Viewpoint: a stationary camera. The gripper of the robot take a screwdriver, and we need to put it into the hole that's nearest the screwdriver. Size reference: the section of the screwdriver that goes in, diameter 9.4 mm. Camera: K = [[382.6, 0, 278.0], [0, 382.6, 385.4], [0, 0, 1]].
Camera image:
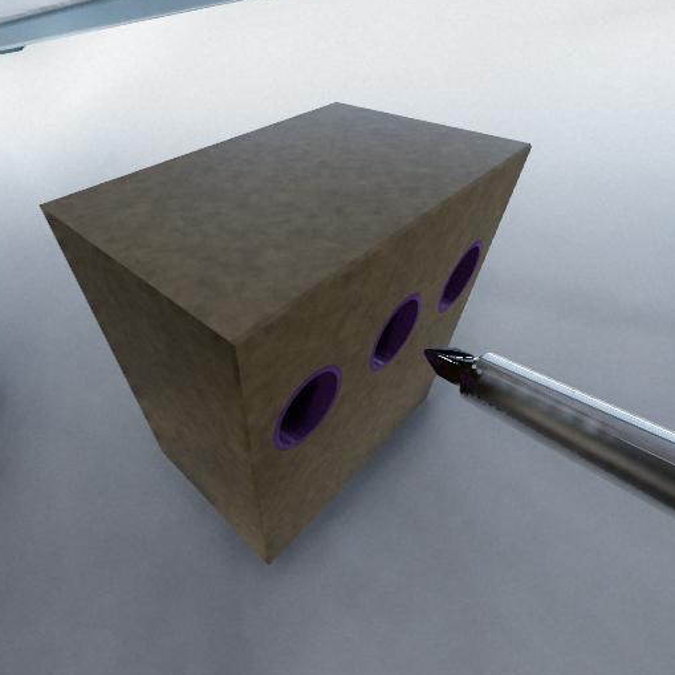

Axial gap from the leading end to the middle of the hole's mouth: 6 mm
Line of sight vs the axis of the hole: 72°
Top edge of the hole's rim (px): (416, 300)

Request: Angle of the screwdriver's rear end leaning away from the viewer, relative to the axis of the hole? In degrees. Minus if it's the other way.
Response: -17

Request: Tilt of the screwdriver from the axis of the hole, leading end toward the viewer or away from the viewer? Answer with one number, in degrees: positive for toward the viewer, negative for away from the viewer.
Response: -17
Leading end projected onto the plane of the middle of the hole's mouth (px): (396, 335)
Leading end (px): (425, 350)

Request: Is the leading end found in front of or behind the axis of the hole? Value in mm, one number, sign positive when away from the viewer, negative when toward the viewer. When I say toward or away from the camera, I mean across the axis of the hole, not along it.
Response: 1
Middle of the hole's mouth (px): (396, 333)
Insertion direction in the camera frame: [-0.71, -0.52, 0.47]
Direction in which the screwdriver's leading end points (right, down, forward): [-0.53, -0.46, 0.71]
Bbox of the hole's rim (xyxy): [373, 299, 418, 365]
